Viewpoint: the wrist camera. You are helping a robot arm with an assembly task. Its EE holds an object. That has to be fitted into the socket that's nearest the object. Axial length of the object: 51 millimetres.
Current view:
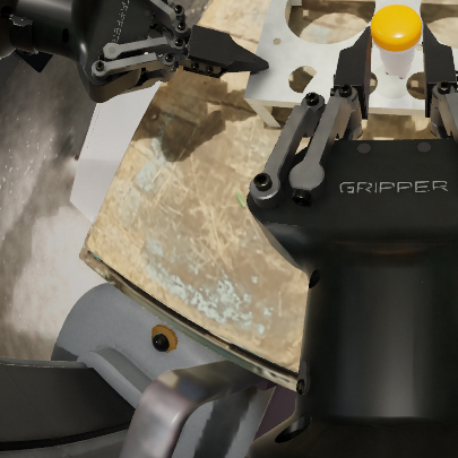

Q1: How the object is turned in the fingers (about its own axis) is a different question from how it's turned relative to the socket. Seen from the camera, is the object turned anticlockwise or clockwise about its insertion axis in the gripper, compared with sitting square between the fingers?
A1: Clockwise
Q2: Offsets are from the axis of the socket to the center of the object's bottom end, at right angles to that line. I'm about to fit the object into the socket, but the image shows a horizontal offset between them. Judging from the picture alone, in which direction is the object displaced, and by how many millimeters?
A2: Left, 16 mm.
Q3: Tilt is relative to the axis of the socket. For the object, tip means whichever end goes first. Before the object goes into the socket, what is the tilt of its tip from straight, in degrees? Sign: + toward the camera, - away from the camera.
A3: +2°
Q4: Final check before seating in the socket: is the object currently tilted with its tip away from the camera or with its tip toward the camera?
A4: It is tilted with its tip 2° toward the camera.
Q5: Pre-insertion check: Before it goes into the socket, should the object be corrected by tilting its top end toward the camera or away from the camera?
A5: Its top end should be tilted 2° toward the camera.
